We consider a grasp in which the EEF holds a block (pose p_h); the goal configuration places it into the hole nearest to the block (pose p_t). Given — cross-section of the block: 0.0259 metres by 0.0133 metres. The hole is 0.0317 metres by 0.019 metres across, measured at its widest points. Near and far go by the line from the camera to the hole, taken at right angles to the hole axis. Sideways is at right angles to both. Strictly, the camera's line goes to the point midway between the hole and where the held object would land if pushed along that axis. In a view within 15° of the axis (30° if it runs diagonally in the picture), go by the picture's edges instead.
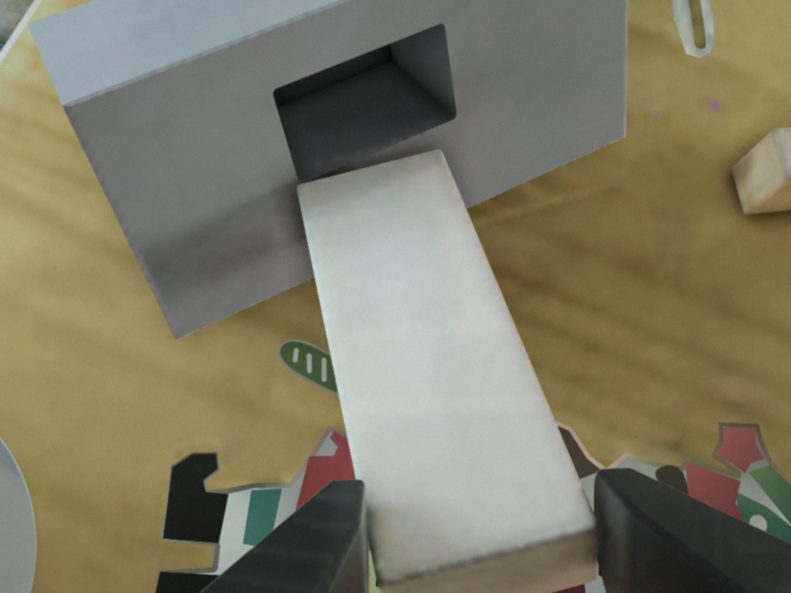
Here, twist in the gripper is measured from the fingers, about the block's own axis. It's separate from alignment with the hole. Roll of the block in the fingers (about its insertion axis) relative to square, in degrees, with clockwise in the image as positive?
-8°
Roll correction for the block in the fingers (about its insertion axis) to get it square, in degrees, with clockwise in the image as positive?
8°
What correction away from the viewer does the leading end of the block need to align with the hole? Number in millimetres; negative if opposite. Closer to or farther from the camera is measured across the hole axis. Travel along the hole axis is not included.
-11.4
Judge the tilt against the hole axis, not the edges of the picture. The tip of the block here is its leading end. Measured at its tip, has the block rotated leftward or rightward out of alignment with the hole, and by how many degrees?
Rightward, 14°
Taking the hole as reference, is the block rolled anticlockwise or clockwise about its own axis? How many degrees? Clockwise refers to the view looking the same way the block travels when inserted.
0°
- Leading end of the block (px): (375, 194)
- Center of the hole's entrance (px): (370, 104)
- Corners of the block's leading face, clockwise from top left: (295, 183), (441, 146), (449, 205), (312, 240)
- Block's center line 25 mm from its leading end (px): (404, 290)
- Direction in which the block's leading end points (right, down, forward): [-0.20, -0.67, 0.71]
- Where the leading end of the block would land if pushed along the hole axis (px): (364, 182)
